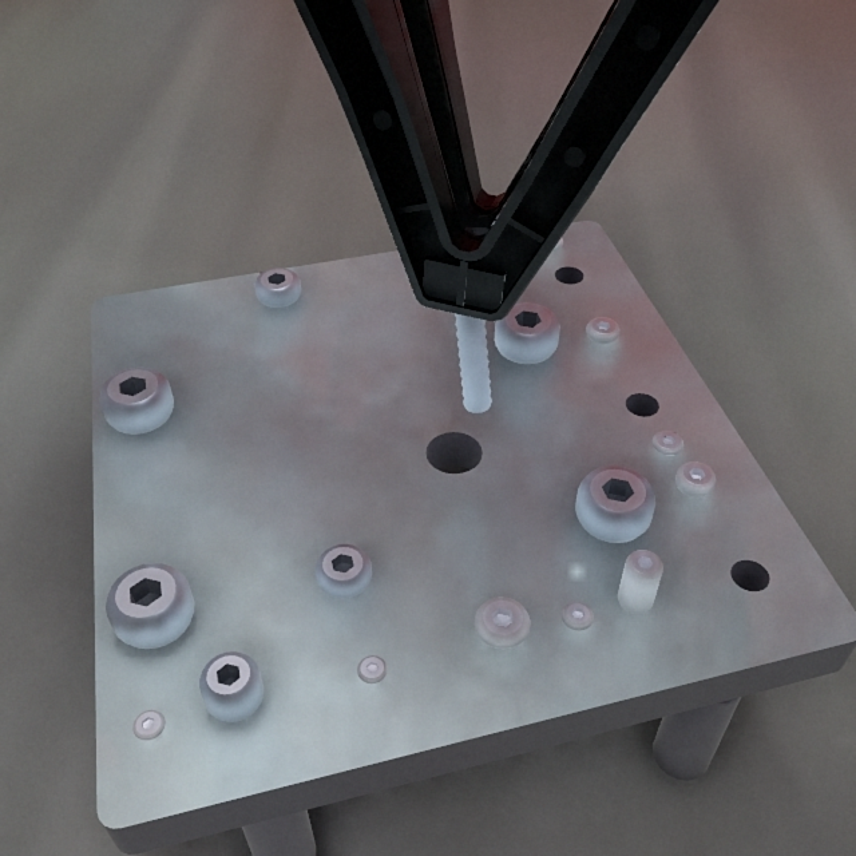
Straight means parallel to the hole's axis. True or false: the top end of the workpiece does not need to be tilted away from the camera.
True
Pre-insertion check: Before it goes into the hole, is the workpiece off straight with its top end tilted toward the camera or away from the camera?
Its top end is tilted 11° away from the camera.
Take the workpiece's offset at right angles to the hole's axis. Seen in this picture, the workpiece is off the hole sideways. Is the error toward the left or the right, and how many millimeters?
Toward the right, 3.9 mm
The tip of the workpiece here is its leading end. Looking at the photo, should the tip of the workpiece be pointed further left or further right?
It should be pointed further left.
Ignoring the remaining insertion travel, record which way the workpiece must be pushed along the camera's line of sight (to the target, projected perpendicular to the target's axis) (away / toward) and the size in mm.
Toward, 3.3 mm
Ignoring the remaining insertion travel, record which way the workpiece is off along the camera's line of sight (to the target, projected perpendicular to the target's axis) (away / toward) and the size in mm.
Away, 3.3 mm
